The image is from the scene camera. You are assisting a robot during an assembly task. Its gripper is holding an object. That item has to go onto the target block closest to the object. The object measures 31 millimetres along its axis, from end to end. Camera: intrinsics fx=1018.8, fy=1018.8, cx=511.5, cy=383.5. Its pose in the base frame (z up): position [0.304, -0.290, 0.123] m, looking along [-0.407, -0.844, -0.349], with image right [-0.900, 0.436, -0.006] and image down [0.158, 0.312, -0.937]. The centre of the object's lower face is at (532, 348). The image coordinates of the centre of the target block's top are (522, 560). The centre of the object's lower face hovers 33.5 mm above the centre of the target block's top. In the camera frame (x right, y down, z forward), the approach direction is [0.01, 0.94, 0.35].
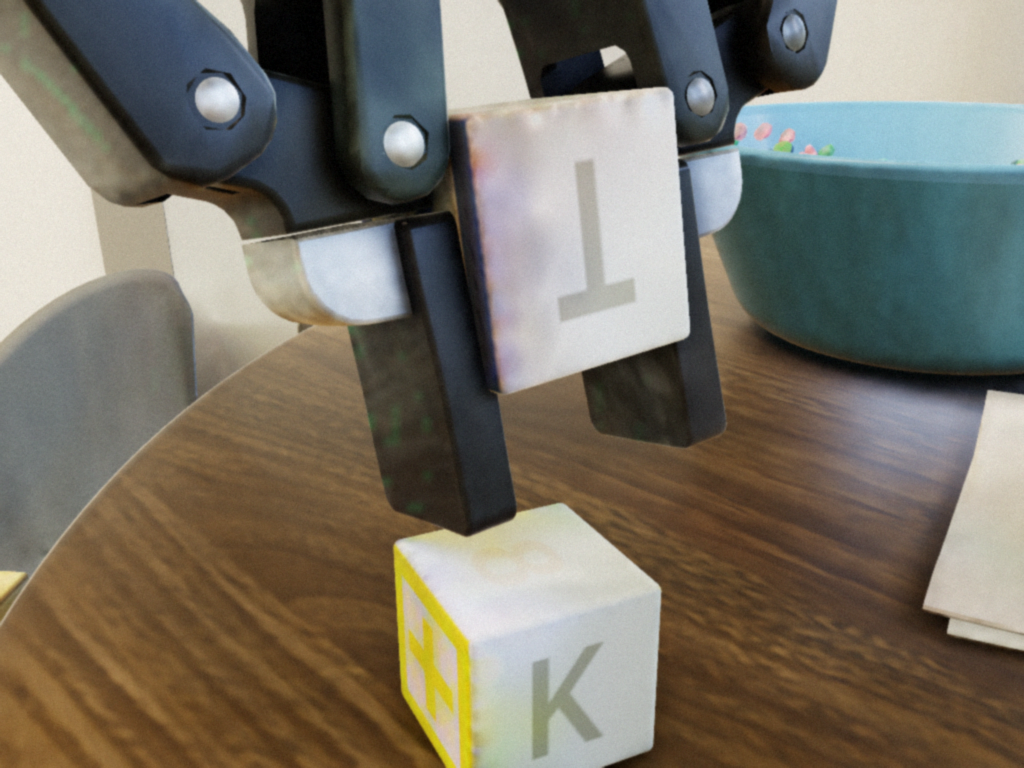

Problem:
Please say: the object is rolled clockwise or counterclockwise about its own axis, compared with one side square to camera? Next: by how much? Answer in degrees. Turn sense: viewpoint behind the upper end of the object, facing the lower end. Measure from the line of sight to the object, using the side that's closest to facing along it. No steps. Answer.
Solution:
counterclockwise, 33.8°
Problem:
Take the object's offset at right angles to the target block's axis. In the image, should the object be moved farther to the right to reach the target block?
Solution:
No
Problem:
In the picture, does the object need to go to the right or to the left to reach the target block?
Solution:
It needs to go to the left.
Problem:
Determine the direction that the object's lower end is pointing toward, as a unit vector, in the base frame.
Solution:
[-0.07, 0.11, -0.99]
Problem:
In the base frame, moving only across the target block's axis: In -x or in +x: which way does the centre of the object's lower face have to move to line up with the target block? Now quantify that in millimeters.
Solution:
-x, 0.4 mm
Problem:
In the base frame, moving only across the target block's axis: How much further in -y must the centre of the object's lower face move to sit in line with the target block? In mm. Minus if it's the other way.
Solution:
3.9
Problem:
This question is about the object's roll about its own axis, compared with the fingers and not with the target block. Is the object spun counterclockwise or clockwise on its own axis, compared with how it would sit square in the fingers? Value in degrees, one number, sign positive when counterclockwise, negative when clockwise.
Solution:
-0.9
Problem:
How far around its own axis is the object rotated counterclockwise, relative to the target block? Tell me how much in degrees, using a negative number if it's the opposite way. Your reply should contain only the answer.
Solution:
8.6
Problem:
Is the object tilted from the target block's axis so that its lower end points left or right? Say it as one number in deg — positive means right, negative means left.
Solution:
6.1
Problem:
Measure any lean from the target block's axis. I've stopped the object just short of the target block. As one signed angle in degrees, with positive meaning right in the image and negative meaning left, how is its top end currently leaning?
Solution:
-6.1°
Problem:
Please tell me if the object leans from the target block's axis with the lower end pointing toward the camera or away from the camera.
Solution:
toward
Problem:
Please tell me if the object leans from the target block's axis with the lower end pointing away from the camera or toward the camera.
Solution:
toward
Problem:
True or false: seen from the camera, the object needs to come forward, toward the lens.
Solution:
False
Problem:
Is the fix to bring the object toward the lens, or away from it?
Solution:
Away from the lens, 3.6 mm.
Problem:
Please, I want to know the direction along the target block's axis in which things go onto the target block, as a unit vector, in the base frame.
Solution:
[0.00, 0.00, -1.00]
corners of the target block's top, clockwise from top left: (390, 538), (563, 498), (665, 585), (468, 641)
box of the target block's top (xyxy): [390, 498, 665, 641]
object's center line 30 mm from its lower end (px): (506, 110)
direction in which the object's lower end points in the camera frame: [0.11, 0.95, 0.28]
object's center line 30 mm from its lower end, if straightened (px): (532, 110)
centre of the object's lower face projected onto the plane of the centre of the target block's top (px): (532, 574)
